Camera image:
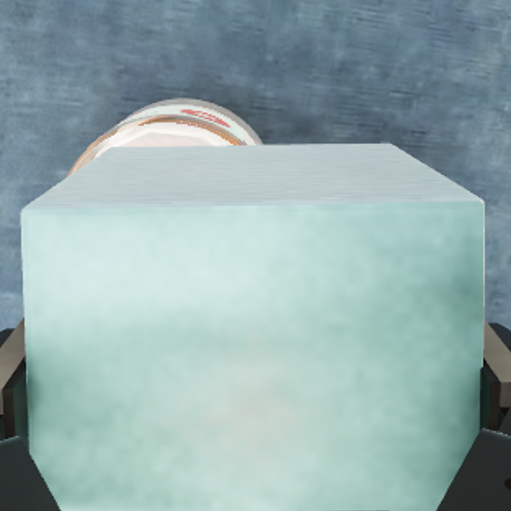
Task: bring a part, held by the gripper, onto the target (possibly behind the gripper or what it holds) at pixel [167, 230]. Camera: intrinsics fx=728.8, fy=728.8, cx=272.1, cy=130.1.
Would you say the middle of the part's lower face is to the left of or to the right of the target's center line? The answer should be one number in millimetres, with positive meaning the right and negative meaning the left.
28.1

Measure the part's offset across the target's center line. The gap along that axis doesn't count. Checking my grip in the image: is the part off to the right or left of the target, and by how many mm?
Right, 28.1 mm

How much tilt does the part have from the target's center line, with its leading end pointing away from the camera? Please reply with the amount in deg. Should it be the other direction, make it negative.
5

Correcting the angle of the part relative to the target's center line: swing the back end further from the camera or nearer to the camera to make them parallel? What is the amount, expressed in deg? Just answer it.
further, 5 degrees

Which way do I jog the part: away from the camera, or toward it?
away

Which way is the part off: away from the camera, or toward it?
toward

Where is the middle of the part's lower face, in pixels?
(251, 286)

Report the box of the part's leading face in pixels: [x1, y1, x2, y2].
[105, 142, 393, 427]

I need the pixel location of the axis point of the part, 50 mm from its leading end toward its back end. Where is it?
(251, 369)

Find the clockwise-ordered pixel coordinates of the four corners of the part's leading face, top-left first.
(105, 146), (393, 142), (391, 420), (113, 427)

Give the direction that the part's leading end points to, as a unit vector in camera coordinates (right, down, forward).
[-0.03, -0.09, 1.00]

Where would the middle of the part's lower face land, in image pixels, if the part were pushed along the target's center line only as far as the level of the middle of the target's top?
(253, 195)

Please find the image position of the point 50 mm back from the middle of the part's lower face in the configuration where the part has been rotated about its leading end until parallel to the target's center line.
(249, 390)
